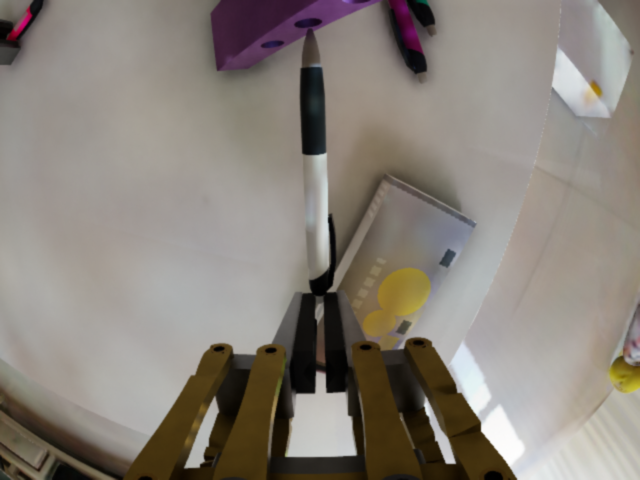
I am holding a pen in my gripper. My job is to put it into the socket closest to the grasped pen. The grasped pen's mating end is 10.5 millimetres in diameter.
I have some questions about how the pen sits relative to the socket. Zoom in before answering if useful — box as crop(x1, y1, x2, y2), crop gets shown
crop(250, 0, 390, 140)
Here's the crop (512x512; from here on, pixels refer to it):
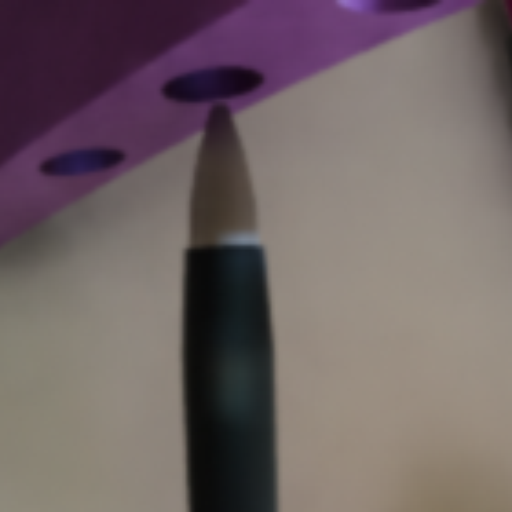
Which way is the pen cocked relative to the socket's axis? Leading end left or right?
Right
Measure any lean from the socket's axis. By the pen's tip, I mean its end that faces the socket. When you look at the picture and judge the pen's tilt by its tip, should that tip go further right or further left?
The tip should go further left.
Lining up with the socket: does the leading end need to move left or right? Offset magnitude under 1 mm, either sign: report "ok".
ok
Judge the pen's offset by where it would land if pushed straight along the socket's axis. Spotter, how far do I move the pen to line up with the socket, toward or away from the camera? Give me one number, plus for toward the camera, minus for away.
-3.2 mm
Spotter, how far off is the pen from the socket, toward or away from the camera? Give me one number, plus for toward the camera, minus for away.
+3.2 mm
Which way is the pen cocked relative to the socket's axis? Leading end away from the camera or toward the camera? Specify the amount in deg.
Toward, 8°
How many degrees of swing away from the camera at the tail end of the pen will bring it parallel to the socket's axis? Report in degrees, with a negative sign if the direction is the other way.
-8
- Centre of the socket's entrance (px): (212,85)
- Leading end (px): (219,104)
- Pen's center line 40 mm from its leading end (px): (230,435)
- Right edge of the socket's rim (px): (264,78)
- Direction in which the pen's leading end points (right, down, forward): [-0.03, -0.88, -0.48]
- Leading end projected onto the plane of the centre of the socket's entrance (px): (215,75)
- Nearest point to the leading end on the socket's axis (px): (216,113)
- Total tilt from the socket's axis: 10°
